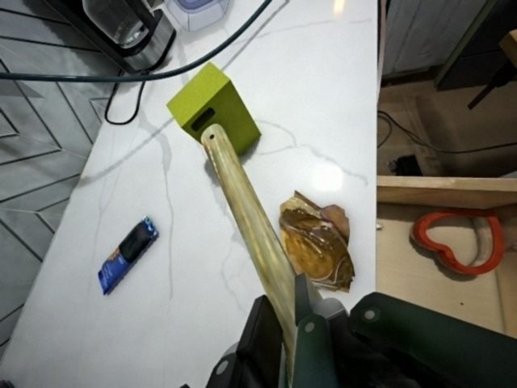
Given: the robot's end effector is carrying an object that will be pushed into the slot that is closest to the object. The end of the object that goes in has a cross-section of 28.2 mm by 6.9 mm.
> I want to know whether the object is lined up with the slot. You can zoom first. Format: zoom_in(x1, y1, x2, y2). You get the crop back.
zoom_in(160, 80, 260, 180)
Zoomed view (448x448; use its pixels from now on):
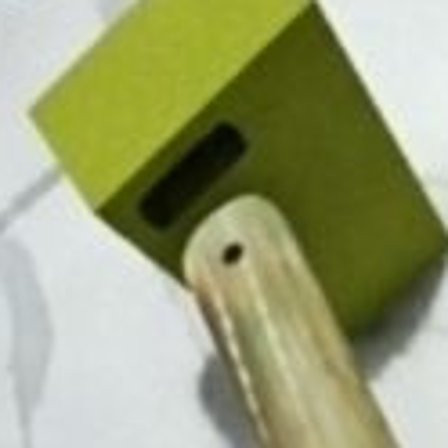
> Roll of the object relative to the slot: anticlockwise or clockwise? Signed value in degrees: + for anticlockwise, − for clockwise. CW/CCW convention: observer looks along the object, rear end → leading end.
1
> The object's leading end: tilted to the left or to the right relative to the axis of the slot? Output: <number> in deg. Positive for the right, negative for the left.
8
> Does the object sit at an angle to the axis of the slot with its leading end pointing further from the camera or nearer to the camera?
Further
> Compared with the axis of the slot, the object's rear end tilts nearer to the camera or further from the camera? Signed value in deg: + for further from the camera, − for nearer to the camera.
-3
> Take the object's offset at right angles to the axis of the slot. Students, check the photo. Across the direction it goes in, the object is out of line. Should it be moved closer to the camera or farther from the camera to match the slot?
Closer
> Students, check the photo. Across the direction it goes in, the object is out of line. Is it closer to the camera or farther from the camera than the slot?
Farther
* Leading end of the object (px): [220, 218]
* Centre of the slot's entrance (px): [192, 176]
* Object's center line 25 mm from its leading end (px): [250, 282]
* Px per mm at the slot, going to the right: 4.0
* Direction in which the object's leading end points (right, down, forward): [-0.42, -0.78, 0.47]
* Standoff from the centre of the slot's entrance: 12.3 mm
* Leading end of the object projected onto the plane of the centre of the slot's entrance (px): [199, 192]
